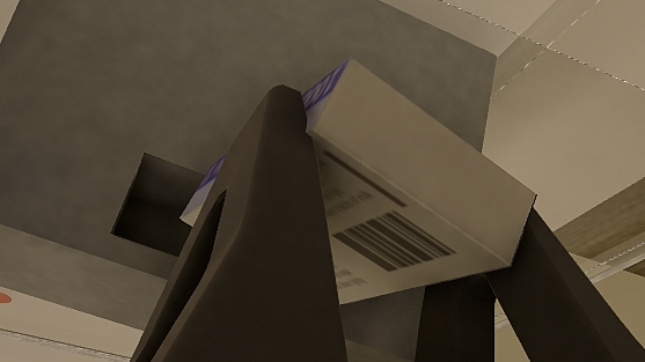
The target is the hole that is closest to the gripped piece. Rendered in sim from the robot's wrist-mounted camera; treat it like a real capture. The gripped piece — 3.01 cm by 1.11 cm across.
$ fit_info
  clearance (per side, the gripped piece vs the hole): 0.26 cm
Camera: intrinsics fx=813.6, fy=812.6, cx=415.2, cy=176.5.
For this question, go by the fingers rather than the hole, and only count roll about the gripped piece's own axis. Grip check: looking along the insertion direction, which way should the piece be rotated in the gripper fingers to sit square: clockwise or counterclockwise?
Counterclockwise

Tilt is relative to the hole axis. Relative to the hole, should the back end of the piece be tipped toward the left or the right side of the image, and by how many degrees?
Toward the left side, 6 degrees

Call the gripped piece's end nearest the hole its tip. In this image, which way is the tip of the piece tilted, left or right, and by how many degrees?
Left, 6 degrees

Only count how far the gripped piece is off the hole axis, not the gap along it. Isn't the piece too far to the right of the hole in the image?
Yes

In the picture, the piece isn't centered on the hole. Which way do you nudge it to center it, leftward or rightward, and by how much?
Leftward, 6.8 mm

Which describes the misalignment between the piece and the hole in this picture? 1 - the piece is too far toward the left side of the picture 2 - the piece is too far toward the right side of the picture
2

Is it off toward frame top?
No

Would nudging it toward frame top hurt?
No

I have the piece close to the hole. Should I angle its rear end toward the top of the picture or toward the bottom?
Top

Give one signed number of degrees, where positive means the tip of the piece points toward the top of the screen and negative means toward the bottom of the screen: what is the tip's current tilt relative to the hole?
10

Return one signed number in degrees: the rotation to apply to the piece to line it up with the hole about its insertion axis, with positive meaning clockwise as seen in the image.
-9
